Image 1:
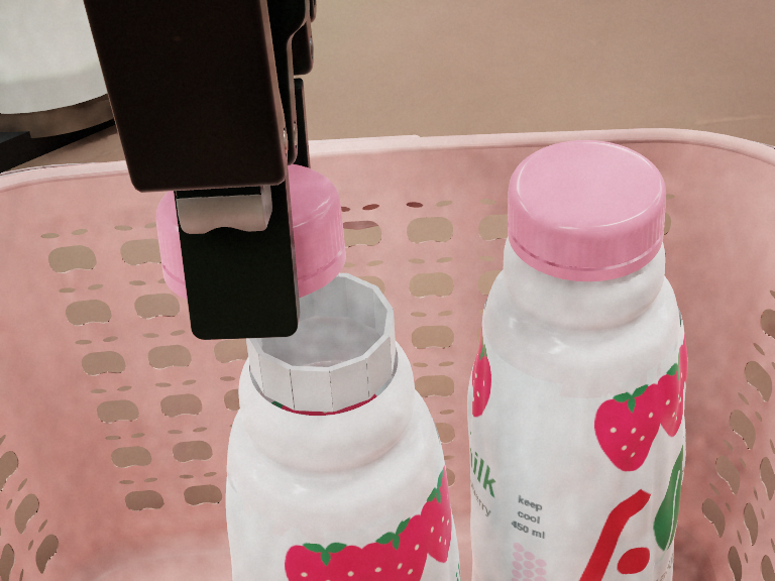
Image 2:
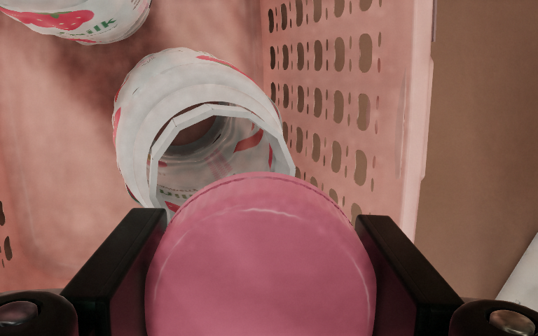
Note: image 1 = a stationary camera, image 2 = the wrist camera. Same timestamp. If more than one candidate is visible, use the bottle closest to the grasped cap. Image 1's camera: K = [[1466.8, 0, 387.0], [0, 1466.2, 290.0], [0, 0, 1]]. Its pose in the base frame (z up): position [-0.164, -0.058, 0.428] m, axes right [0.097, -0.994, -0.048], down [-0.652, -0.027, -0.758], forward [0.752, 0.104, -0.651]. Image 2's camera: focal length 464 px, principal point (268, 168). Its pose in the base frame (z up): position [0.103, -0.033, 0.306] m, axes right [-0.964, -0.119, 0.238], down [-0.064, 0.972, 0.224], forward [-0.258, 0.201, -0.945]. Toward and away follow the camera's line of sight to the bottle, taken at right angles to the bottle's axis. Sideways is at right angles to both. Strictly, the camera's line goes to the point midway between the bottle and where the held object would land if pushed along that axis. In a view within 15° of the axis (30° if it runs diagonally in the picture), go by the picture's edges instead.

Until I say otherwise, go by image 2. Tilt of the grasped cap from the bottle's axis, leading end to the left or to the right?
Right
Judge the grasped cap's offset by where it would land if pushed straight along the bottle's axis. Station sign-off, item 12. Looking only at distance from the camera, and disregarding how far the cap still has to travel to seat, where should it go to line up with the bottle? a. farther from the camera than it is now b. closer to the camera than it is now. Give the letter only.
b
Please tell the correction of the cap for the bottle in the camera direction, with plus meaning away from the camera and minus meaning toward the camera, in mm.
-13 mm
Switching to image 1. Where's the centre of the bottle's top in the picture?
(319, 319)
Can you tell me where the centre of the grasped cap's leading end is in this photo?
(254, 262)
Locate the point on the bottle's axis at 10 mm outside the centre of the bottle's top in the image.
(315, 286)
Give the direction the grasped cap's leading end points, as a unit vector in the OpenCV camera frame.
[0.06, 0.87, 0.48]
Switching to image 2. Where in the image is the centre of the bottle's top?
(225, 183)
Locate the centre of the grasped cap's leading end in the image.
(260, 269)
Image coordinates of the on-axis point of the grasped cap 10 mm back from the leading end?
(261, 295)
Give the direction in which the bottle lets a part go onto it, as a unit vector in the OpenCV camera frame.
[-0.24, -0.22, 0.95]
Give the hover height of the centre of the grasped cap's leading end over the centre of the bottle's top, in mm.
21 mm
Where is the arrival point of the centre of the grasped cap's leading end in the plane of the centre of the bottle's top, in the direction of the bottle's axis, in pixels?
(241, 232)
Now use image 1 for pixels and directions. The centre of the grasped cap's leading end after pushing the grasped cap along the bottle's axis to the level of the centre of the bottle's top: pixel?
(264, 332)
